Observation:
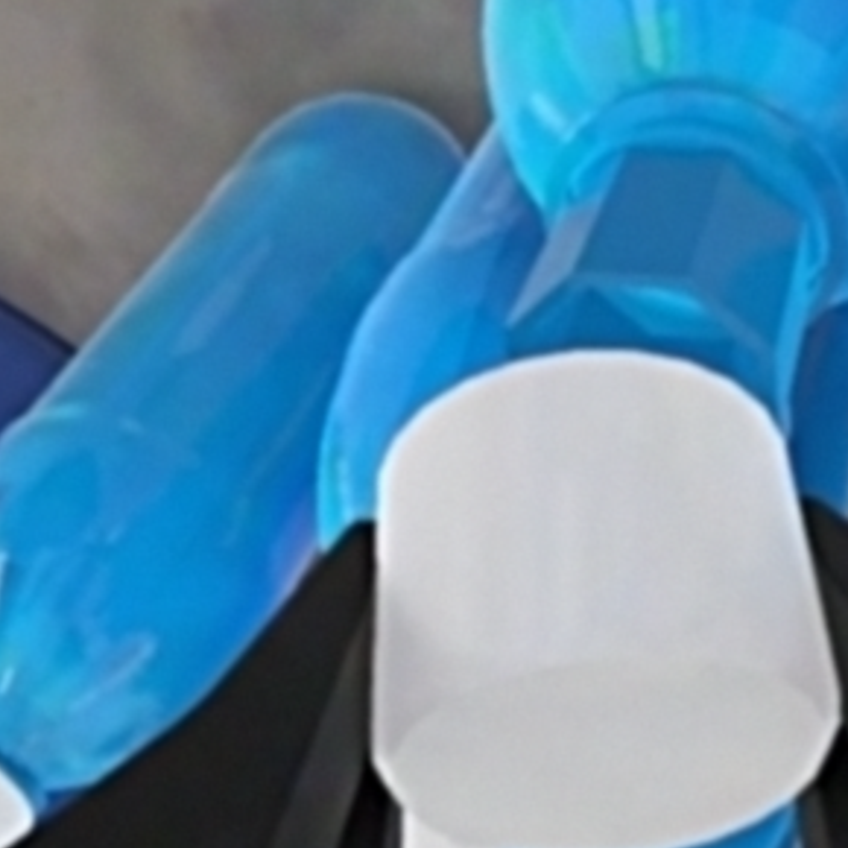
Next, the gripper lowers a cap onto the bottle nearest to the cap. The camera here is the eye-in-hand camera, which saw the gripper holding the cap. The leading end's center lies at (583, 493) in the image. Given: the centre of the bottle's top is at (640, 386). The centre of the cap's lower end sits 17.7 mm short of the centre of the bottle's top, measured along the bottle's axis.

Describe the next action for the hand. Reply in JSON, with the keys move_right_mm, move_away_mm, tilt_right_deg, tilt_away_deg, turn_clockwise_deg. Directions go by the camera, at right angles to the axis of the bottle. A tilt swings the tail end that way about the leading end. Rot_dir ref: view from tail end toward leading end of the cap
{"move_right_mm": 1.3, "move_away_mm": 3.5, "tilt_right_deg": -20, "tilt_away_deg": -2, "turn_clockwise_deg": 0}
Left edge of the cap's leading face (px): (379, 474)
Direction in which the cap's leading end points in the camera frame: [-0.03, -0.55, 0.83]
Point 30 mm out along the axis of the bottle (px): (545, 647)
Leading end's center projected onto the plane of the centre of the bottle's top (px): (636, 352)
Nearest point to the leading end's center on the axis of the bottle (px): (589, 529)
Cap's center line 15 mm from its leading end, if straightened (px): (527, 640)
